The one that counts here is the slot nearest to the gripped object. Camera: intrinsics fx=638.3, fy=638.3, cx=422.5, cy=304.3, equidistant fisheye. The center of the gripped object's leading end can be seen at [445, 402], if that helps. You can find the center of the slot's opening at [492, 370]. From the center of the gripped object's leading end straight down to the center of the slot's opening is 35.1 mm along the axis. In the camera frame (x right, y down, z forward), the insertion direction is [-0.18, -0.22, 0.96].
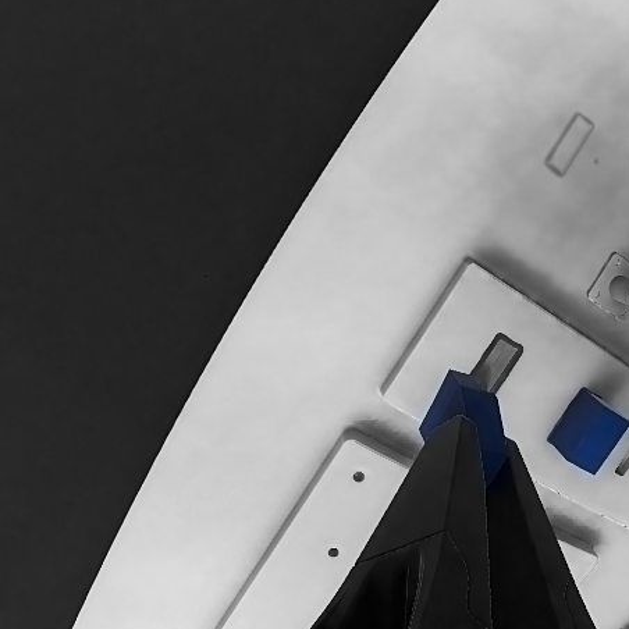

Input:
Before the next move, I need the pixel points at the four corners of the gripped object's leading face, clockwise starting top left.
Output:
[449, 369], [473, 375], [441, 434], [418, 429]
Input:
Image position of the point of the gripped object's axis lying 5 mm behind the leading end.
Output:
[451, 414]
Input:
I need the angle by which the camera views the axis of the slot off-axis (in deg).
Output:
25.1 degrees
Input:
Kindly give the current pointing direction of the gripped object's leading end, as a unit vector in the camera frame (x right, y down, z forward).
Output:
[-0.26, -0.41, 0.87]
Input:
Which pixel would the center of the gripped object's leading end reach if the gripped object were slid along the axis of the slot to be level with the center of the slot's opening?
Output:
[420, 360]
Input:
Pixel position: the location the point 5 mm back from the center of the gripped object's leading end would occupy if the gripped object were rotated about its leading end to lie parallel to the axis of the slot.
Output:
[449, 410]
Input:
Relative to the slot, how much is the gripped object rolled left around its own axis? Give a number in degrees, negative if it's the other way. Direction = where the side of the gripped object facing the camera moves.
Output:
11.2
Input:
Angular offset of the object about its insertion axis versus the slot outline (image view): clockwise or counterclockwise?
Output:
counterclockwise
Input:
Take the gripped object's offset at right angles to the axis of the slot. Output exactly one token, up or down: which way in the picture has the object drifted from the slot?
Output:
up
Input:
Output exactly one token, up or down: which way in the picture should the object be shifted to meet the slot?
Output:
down
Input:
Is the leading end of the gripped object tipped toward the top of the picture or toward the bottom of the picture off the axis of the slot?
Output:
up
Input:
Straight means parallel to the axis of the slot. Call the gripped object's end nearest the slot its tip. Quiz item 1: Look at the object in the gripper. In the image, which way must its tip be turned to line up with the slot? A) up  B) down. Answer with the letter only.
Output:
B
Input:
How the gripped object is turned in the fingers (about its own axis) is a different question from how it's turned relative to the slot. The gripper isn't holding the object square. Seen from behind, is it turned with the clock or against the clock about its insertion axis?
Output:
It's turned against the clock.
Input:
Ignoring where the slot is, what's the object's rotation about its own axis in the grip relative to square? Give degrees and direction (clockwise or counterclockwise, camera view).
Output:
12.9° counterclockwise
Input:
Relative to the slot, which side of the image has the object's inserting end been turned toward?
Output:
Left
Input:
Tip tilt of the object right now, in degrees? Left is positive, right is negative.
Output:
+4.8°
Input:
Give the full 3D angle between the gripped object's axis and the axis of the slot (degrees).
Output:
13.0 degrees
